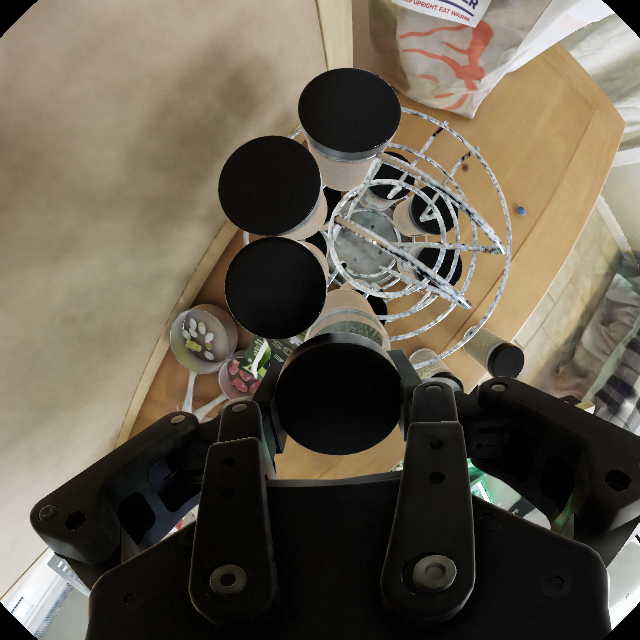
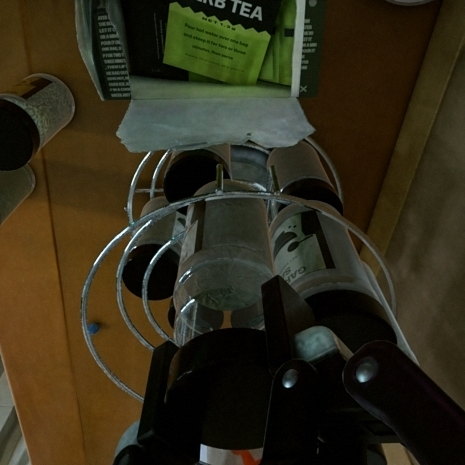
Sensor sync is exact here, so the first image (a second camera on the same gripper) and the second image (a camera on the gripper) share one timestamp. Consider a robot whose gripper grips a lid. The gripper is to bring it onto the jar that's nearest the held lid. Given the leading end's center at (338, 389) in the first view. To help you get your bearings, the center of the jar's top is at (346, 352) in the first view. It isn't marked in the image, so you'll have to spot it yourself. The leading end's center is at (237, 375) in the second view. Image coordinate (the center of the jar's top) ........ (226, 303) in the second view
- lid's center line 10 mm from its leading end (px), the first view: (339, 402)
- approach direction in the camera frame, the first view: [0.05, -0.24, 0.97]
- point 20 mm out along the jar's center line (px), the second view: (226, 339)
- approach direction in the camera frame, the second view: [-0.01, -0.53, 0.85]
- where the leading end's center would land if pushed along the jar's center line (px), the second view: (235, 298)
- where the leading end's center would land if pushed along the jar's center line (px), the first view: (337, 353)
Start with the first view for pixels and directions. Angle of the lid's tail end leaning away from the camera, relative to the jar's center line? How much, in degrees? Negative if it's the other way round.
0
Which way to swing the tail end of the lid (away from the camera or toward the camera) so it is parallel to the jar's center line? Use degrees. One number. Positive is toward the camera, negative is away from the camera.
0
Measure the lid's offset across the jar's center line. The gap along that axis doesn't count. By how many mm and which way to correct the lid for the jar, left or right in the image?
4 mm right
